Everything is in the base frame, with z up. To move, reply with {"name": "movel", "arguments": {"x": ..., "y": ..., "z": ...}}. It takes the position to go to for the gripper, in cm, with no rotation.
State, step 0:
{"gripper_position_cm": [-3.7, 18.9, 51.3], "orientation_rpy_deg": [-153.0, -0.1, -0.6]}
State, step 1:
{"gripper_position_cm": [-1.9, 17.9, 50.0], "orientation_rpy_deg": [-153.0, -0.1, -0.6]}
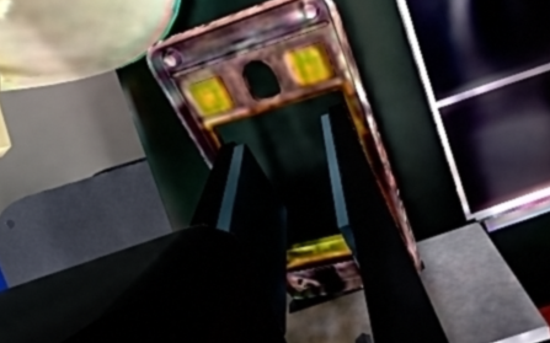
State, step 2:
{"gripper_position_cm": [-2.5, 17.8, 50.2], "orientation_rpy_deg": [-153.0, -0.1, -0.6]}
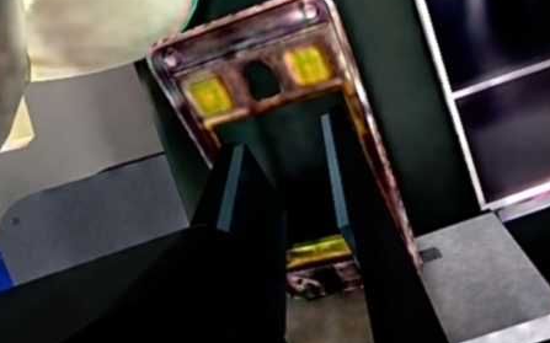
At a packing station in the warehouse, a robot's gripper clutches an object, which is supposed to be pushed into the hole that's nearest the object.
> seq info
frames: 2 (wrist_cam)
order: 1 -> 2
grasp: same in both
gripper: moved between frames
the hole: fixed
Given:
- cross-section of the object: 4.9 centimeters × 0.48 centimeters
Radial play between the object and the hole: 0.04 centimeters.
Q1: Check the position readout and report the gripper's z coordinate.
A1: 50.2

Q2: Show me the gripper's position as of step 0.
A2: [-3.7, 18.9, 51.3]
